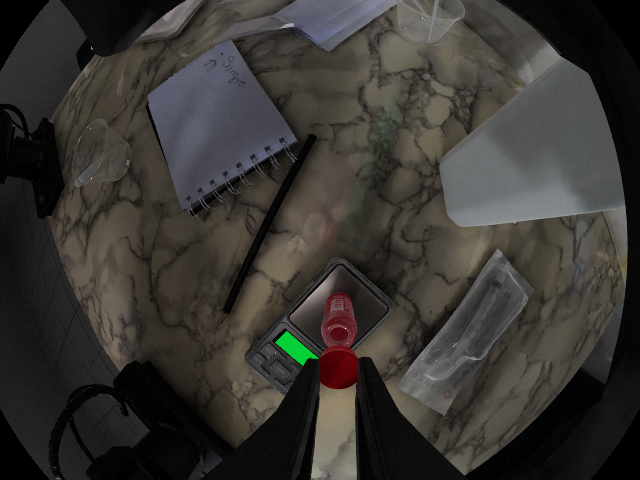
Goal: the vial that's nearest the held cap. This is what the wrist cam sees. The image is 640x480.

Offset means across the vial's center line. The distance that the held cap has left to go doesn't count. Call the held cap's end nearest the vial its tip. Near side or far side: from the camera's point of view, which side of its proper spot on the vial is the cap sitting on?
Far side

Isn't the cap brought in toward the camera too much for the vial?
No
